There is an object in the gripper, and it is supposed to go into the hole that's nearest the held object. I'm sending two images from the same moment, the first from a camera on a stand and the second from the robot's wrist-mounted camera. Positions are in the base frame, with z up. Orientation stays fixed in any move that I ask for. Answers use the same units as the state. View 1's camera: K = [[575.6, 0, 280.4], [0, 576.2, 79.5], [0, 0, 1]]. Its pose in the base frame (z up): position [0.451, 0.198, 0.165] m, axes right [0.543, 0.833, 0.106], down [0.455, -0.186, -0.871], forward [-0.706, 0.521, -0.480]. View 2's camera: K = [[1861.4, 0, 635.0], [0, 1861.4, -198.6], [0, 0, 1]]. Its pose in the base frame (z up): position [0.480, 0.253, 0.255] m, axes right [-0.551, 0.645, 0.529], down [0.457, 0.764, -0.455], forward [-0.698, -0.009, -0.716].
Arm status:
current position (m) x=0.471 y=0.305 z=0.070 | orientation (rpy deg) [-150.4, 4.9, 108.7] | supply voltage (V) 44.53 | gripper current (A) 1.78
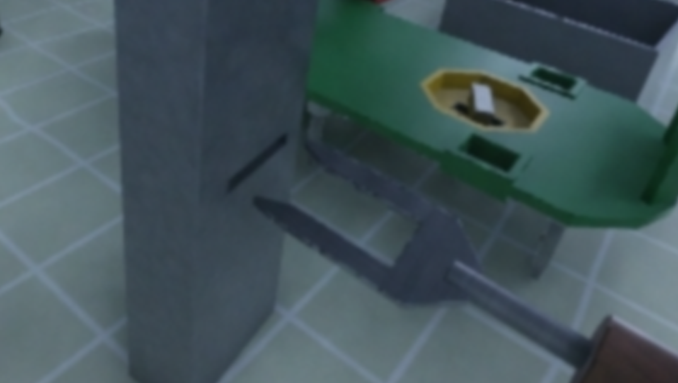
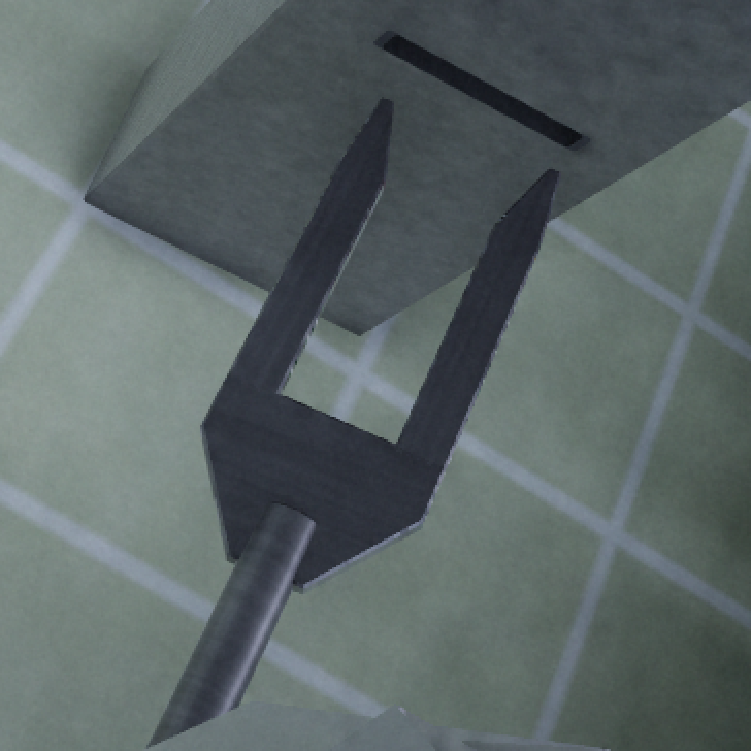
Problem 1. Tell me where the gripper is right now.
x=0.471 y=0.305 z=0.070
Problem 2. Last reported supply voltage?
44.53 V
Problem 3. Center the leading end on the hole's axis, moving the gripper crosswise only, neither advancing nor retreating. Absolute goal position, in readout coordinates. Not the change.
x=0.471 y=0.305 z=0.070
